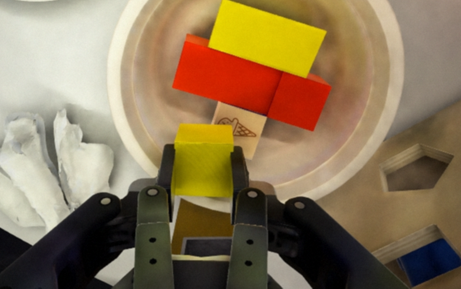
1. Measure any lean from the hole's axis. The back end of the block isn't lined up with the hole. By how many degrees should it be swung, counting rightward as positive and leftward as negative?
-5°
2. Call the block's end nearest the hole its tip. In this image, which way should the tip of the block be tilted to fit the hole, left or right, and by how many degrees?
Right, 5 degrees
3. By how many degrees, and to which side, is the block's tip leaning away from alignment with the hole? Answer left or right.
5 degrees, left
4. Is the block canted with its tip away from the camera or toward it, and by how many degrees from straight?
Tip toward the camera, 3°
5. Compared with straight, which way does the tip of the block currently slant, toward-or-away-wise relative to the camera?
Toward the camera
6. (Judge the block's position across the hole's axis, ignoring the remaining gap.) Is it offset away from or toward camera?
Away
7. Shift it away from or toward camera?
Toward
